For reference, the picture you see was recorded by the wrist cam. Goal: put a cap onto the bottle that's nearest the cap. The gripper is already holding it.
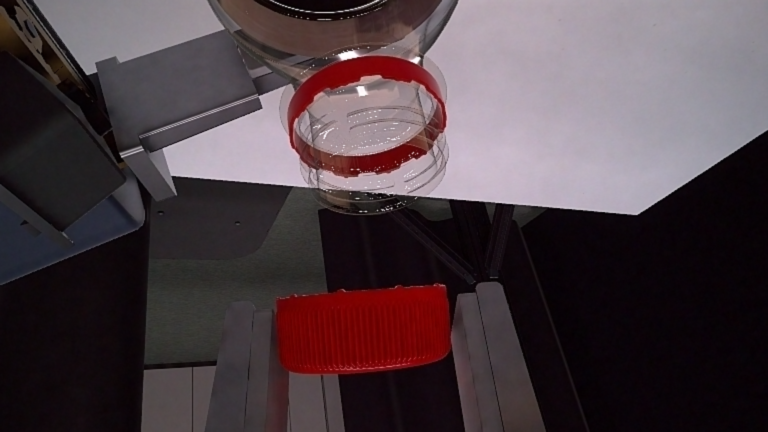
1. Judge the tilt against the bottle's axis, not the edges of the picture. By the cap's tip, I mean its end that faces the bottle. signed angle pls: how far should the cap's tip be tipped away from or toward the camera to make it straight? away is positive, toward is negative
+18.9°
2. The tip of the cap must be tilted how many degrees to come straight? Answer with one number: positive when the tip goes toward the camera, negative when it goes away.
-18.9°
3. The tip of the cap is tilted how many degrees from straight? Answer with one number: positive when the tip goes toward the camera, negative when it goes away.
+18.9°
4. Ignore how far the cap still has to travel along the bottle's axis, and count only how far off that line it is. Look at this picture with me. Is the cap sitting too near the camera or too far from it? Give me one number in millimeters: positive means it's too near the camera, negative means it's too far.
-7.4 mm
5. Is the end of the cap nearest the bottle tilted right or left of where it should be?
right
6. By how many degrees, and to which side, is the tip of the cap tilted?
5.3° to the right
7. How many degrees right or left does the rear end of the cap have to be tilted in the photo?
5.3° right.
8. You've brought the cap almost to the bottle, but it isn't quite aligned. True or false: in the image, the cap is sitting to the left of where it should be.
True
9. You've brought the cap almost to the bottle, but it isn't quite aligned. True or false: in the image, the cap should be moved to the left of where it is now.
False
